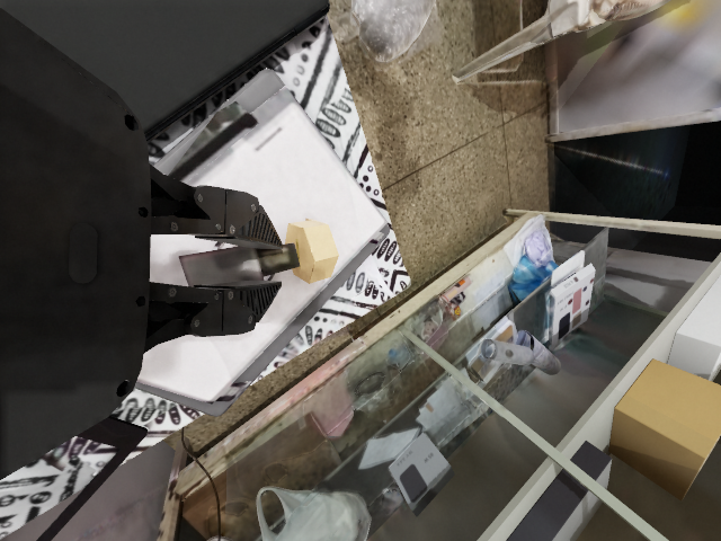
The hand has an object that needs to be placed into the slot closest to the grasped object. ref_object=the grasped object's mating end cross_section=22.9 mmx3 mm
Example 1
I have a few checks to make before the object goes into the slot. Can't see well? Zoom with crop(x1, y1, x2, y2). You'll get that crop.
crop(210, 170, 380, 340)
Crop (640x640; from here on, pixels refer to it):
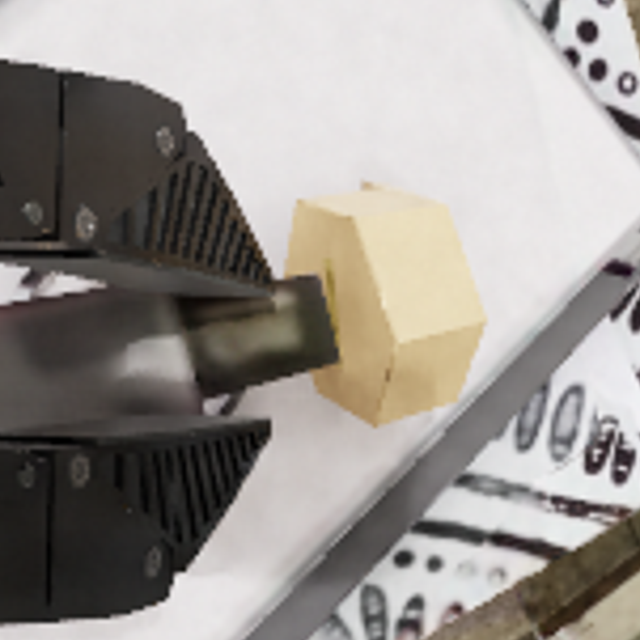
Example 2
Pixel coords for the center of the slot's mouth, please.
[333, 313]
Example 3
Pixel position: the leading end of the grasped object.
[330, 317]
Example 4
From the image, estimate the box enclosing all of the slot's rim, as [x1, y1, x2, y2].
[325, 268, 340, 357]
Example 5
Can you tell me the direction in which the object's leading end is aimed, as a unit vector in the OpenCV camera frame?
[0.75, -0.25, 0.61]
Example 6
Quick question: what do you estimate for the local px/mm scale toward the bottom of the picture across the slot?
3.9
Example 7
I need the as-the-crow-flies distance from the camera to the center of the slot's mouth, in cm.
25.2 cm
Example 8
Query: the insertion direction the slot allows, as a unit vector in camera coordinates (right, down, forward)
[0.76, -0.24, 0.61]
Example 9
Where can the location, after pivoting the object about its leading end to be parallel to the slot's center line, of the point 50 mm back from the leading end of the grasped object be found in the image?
[114, 365]
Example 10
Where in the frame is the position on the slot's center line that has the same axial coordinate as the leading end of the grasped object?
[303, 319]
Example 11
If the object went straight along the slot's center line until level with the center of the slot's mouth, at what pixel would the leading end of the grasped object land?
[361, 310]
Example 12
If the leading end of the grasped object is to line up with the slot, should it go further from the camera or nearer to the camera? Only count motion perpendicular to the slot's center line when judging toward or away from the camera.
Further
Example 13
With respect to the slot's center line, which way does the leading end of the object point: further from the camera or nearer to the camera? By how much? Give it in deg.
0°
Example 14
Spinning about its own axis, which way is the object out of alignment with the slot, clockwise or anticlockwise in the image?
It's out anticlockwise.
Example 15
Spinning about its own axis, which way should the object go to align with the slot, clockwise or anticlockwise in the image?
It should go clockwise.
